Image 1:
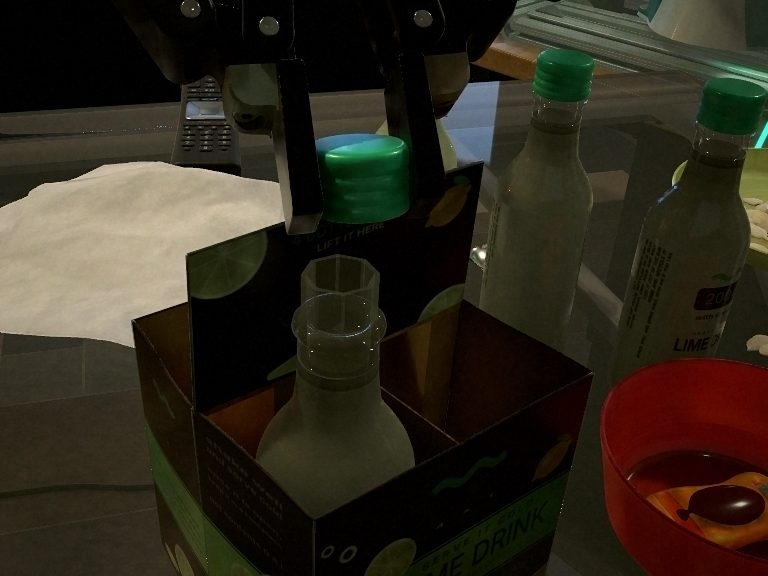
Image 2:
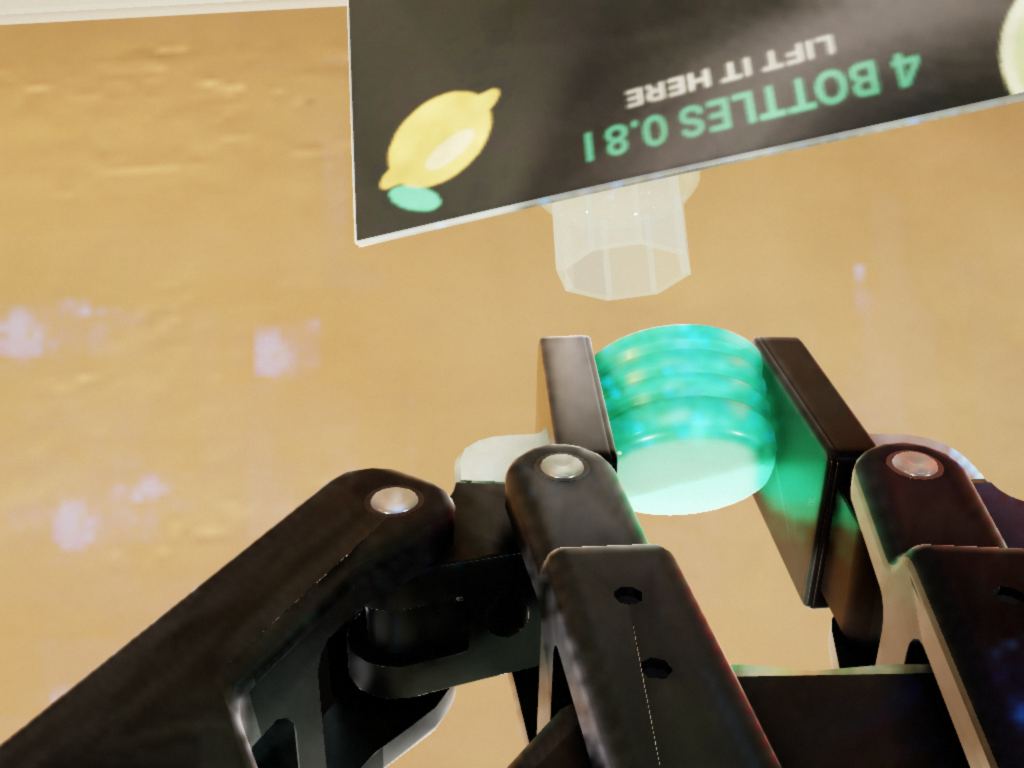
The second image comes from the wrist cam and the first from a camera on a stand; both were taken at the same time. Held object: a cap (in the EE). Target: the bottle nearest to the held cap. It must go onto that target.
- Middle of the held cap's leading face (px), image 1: (359, 209)
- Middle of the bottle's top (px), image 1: (340, 274)
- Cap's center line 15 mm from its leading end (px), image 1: (357, 150)
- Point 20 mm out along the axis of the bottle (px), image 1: (342, 205)
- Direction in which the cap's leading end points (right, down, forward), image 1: [0.02, 0.93, 0.38]
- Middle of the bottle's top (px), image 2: (624, 271)
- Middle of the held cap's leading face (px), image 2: (671, 372)
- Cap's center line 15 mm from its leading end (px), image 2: (682, 466)
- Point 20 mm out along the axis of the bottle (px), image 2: (635, 397)
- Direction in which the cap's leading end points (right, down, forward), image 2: [-0.03, -0.85, 0.53]
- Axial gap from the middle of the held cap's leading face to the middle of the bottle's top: 17.3 mm
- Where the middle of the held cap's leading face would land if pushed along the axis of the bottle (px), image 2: (660, 262)
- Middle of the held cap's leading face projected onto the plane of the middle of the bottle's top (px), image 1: (357, 267)

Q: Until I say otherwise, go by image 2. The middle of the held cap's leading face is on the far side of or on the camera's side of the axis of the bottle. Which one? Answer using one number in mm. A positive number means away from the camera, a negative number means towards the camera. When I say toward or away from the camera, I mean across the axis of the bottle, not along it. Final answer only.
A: -1.7

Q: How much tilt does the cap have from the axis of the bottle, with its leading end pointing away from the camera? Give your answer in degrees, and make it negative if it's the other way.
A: 11

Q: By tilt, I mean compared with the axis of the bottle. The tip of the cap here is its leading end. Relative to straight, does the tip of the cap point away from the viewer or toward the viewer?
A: away
